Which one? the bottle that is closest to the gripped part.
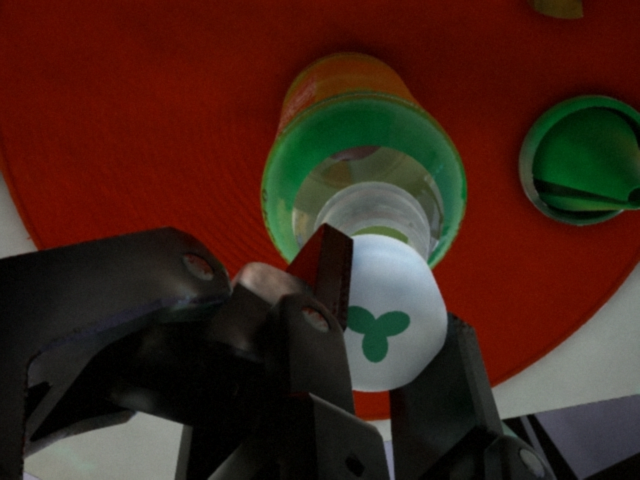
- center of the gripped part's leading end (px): (368, 297)
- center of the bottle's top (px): (377, 264)
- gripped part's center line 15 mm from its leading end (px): (373, 326)
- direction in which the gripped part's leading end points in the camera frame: [-0.01, -0.33, 0.95]
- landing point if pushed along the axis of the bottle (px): (362, 260)
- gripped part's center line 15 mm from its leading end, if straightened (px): (373, 329)

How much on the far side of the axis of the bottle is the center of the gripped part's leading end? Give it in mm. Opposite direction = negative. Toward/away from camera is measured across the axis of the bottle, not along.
-2.0

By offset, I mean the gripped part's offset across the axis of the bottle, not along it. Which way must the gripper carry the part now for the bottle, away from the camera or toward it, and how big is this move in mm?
Away from the camera, 2.0 mm.

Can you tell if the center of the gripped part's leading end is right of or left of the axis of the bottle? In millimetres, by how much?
left, 3.5 mm

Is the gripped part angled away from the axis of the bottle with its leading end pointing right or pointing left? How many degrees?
left, 0.7 degrees
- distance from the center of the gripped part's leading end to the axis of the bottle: 4.0 mm
